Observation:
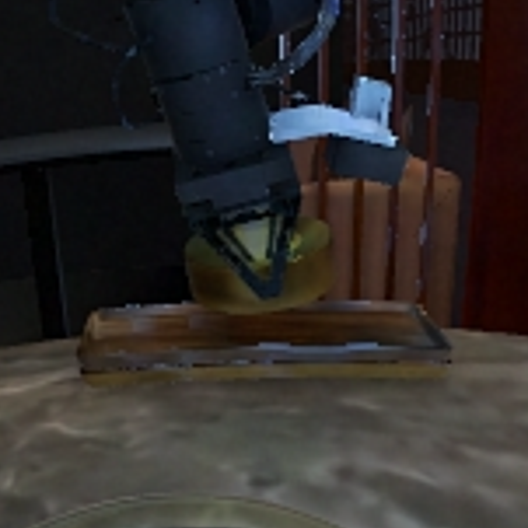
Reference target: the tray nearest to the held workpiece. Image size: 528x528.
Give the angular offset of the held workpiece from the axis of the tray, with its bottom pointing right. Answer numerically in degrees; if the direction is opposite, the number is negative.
8
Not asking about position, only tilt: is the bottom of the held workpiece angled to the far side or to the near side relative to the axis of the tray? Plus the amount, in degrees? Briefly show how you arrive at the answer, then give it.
If it were straight, the held workpiece would be seen about 76° from end-on
It's seen about 65° from end-on
Its back end leans 76 - 65 = 11° to the near side, so its bottom points to the far side
Answer: Far side, 11°
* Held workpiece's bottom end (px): [264, 281]
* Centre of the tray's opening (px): [261, 321]
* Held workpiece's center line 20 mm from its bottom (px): [260, 256]
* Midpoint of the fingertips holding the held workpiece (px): [269, 284]
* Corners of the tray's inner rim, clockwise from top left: [96, 310], [413, 303], [449, 347], [80, 355]
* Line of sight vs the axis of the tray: 73°
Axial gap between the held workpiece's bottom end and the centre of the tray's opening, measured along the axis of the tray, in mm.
Unclear at this size: probably 0 to 46 mm. A closer look would settle it.
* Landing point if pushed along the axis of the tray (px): [264, 319]
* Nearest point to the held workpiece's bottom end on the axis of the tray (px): [261, 283]
